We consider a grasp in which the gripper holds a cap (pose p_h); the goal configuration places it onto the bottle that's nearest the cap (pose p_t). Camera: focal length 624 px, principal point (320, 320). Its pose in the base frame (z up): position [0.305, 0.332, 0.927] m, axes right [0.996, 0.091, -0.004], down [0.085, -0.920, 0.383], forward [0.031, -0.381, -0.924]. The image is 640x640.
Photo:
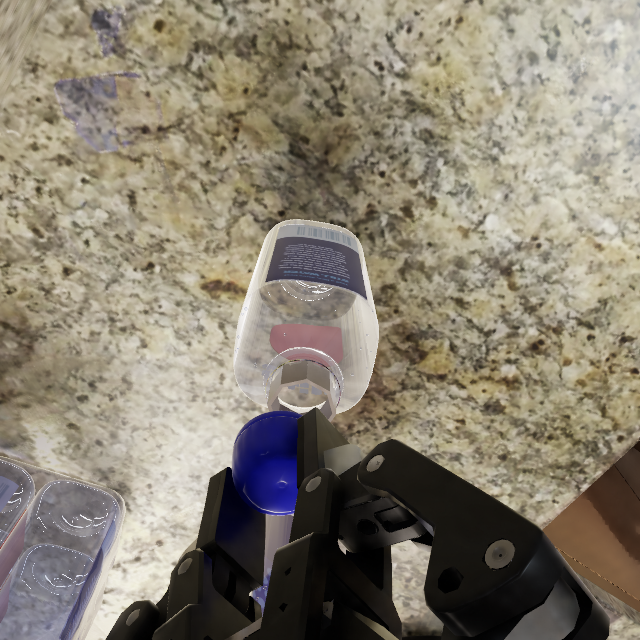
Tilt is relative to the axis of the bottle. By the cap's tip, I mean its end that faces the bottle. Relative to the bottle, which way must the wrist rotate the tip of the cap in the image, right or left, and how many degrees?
Right, 6 degrees
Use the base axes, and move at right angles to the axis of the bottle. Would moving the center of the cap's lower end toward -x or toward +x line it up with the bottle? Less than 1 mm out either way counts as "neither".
+x
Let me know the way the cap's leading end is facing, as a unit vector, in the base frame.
[-0.11, 0.07, -0.99]
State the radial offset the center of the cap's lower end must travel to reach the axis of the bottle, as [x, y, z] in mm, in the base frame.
[7.1, 0.0, 0.0]
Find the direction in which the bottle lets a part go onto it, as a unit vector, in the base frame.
[0.00, 0.00, -1.00]
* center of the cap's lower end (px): (279, 445)
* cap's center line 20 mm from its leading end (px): (281, 485)
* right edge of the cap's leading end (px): (323, 446)
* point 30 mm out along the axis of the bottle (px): (299, 455)
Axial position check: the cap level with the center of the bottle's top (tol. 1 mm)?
no
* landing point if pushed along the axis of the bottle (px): (283, 408)
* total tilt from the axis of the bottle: 7 deg
